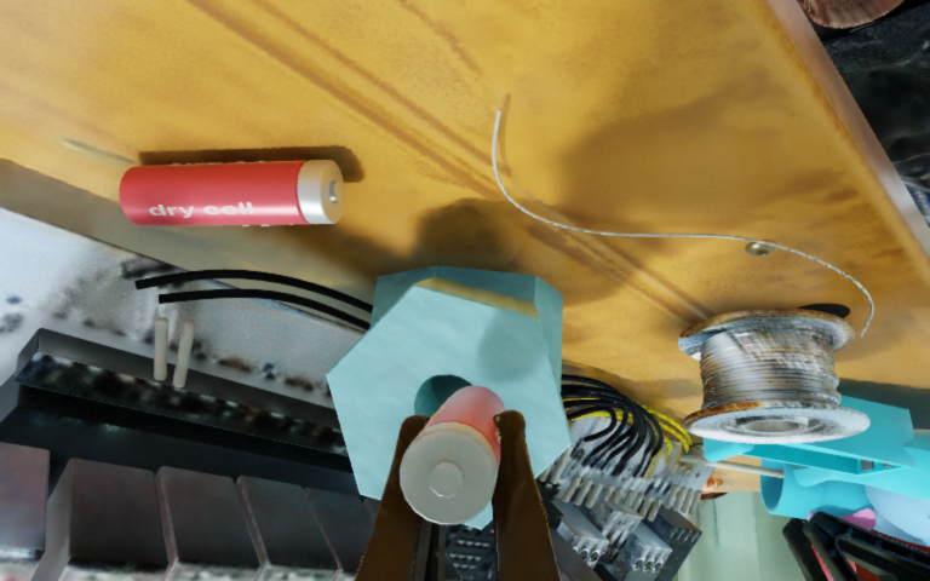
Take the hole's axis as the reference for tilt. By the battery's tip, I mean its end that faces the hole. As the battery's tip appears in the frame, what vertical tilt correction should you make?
Tip tilted up
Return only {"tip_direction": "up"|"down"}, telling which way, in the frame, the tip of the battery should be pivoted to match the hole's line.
{"tip_direction": "up"}
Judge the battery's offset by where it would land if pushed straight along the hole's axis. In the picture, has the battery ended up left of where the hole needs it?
No
